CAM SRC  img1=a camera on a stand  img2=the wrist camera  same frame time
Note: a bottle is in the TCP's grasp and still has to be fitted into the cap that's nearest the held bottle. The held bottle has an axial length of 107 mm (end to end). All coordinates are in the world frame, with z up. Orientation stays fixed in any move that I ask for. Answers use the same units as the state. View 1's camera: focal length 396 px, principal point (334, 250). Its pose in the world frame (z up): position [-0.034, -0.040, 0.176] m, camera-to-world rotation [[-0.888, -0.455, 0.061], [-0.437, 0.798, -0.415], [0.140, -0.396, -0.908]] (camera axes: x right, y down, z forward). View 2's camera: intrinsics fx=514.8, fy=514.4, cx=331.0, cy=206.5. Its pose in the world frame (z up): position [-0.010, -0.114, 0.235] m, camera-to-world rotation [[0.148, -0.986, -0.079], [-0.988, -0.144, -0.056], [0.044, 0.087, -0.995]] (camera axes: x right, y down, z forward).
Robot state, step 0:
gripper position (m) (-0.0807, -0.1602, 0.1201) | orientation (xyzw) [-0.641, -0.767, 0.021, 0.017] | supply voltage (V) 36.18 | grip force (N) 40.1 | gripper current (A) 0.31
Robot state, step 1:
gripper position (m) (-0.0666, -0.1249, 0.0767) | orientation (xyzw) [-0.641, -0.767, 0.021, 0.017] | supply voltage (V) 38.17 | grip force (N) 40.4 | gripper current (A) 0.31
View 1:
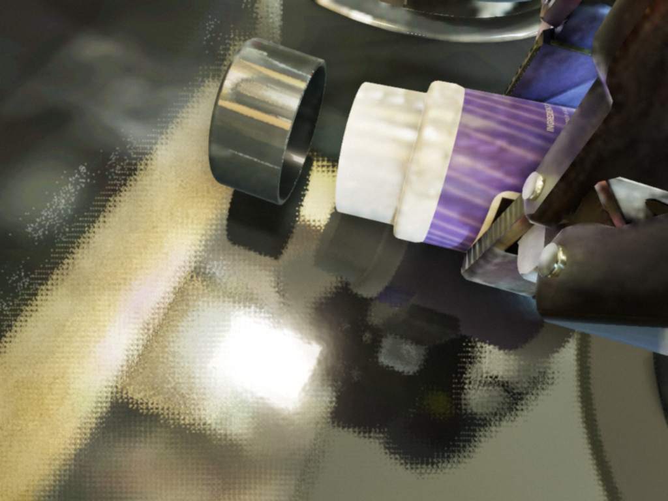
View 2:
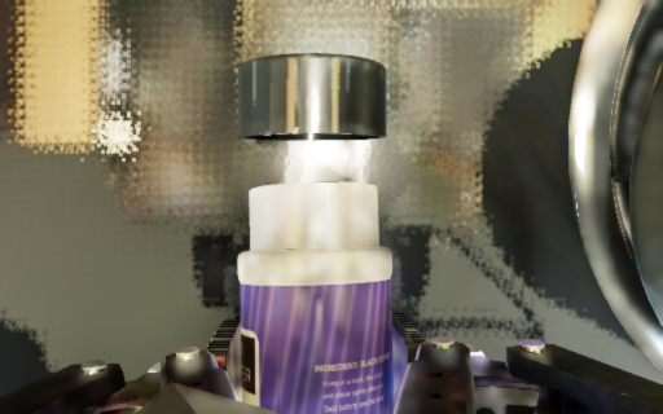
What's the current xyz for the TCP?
(-0.0666, -0.1249, 0.0767)
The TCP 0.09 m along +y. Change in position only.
(0.0000, 0.0900, 0.0000)
